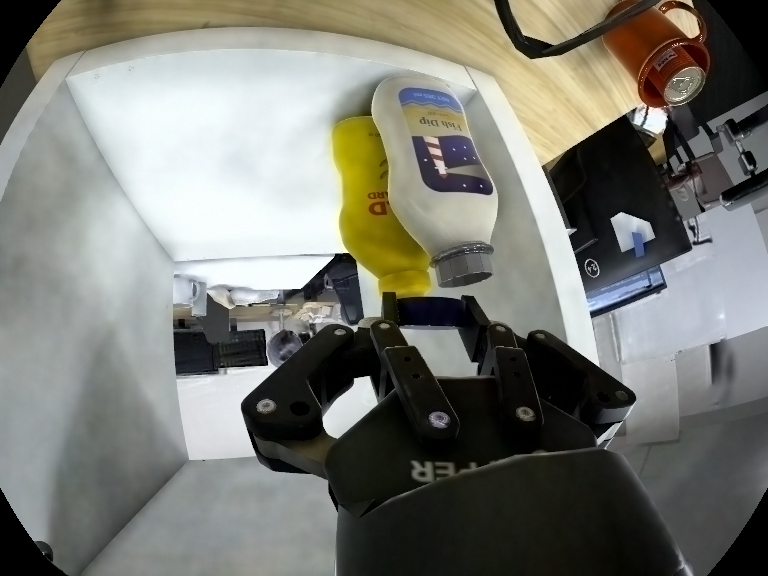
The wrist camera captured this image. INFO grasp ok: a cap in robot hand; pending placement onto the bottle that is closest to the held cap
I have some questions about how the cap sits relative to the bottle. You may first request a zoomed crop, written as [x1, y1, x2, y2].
[290, 160, 540, 410]
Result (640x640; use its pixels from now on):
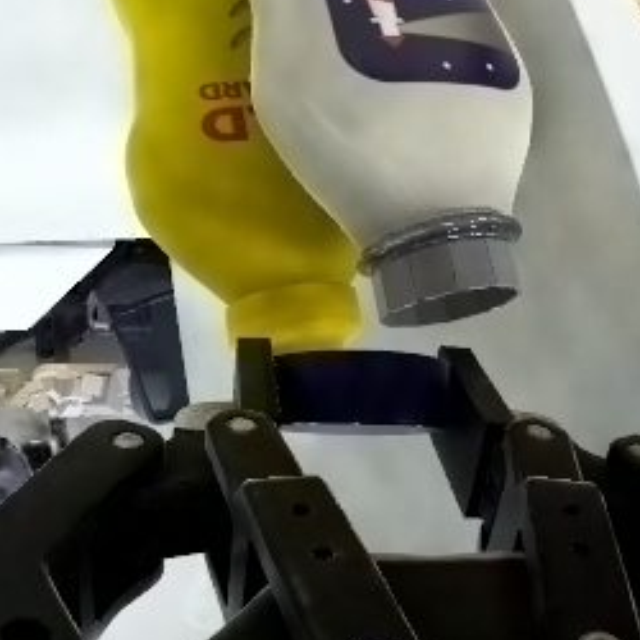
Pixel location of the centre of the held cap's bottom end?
[356, 364]
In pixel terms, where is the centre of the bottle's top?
[452, 308]
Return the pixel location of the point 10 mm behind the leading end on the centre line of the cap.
[355, 410]
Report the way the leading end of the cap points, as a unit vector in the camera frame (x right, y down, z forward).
[0.04, -0.98, 0.19]
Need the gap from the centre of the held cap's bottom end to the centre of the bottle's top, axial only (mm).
9.9
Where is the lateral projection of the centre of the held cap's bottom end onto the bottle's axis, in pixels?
[461, 349]
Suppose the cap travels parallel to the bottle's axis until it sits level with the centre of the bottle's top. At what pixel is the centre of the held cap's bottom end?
[347, 321]
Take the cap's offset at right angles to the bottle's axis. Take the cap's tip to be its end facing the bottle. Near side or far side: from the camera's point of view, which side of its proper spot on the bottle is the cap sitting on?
Near side
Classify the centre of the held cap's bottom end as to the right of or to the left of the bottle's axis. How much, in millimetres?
23.8 mm left
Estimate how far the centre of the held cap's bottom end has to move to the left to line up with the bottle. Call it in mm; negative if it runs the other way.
-23.8
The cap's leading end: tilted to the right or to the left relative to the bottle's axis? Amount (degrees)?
12 degrees right
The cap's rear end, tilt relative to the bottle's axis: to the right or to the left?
Left
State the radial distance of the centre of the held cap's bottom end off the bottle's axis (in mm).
25.9
